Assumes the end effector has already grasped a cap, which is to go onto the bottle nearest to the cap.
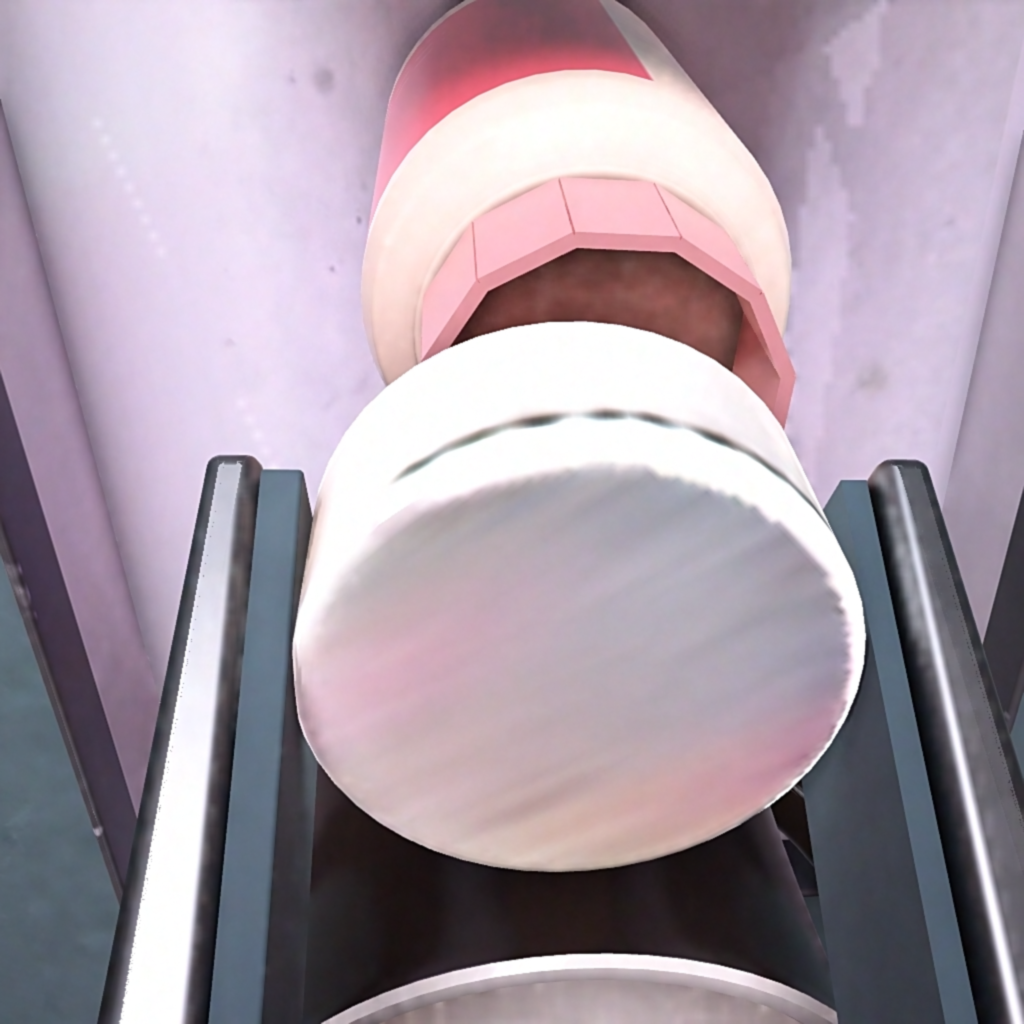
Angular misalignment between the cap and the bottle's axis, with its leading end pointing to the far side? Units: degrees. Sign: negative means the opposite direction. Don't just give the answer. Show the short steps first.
Leading end at (558, 537)
10 mm back along its center line: (569, 613)
If it were straight, that would be at (569, 611)
The difference has a component of 2.6 px to the far side
At about 10.14 px/mm, that's 2.6 / 10.14 = 0.3 mm
Its rear end leans asin(0.3 / 10) = 2° that way, so its leading end points to the near side
=> -2

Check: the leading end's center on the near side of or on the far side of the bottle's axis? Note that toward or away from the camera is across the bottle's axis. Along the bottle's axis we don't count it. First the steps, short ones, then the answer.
Leading end at (558, 537), bottle at (606, 414)
Gap along the axis ≈ 13.4 mm
Pushed straight on, it lands at (546, 456)
Its miss has a component of 29.9 px to the far side
Scale that way ≈ 9.26 px/mm
Offset = 29.9 / 9.26 = 3.2 mm
=> Far side

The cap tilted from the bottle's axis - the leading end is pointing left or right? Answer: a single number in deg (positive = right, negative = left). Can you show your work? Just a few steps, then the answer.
Leading end at (558, 537)
10 mm back along its center line: (569, 613)
If it were straight, that would be at (569, 611)
The difference has a component of 1.0 px left
At about 12.94 px/mm, that's 1.0 / 12.94 = 0.1 mm
Its rear end leans asin(0.1 / 10) = 1° that way, so its leading end points right
=> +1

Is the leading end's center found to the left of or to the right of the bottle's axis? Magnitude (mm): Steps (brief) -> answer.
Leading end at (558, 537), bottle at (606, 414)
Gap along the axis ≈ 13.4 mm
Pushed straight on, it lands at (546, 456)
Its miss has a component of 67.0 px left
Scale that way ≈ 10.72 px/mm
Offset = 67.0 / 10.72 = 6.2 mm
=> Left, 6.2 mm

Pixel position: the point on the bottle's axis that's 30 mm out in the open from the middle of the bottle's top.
(657, 617)

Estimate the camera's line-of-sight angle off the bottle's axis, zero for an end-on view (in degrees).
29°

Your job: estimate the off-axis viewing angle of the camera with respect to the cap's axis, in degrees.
37°
